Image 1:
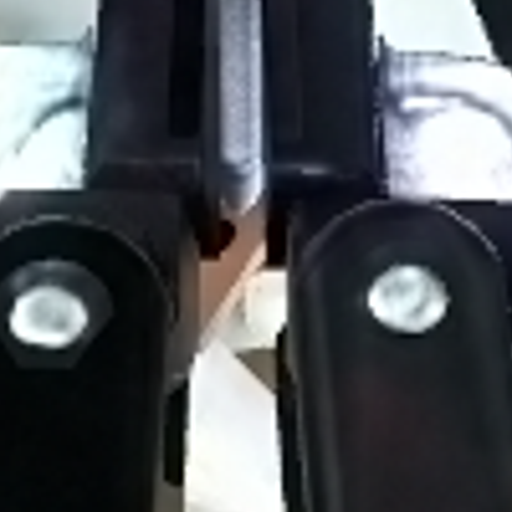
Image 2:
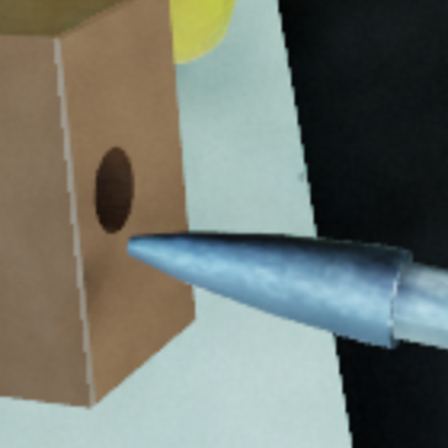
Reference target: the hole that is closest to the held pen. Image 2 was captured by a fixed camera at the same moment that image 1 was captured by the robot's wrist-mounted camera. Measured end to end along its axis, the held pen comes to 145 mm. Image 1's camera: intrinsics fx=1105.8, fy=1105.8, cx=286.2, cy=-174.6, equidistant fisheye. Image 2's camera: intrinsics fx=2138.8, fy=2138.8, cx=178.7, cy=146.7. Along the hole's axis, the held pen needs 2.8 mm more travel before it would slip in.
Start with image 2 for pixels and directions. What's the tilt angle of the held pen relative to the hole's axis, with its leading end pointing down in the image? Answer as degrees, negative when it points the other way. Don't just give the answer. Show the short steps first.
Leading end at [130, 245]
30 mm back along its center line: [406, 299]
If it were straight, that would be at [399, 269]
The difference has a component of 30.6 px down in the image
At about 10.04 px/mm, that's 30.6 / 10.04 = 3.0 mm
Its back end leans asin(3.0 / 30) = 6° that way, so its leading end points up in the image
Answer: -6
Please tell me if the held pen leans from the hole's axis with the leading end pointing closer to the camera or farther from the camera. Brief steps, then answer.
If it were straight, the held pen would be seen about 63° from end-on
It's seen about 71° from end-on
Its back end leans 71 - 63 = 8° farther from the camera, so its leading end points closer to the camera
Answer: Closer
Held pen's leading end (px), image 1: [239, 208]
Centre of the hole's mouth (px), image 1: [209, 227]
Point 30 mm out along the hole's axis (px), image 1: [202, 198]
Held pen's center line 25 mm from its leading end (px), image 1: [238, 152]
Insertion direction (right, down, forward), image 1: [-0.03, 0.48, 0.88]
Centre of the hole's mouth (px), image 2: [114, 190]
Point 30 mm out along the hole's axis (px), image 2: [379, 211]
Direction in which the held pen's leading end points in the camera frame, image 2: [-0.93, -0.17, 0.32]
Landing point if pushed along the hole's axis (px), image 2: [107, 242]
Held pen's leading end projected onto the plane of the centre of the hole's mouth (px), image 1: [239, 210]
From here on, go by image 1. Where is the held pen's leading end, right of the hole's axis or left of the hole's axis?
Right
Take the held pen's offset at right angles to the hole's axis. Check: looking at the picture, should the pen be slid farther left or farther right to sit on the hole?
Farther left
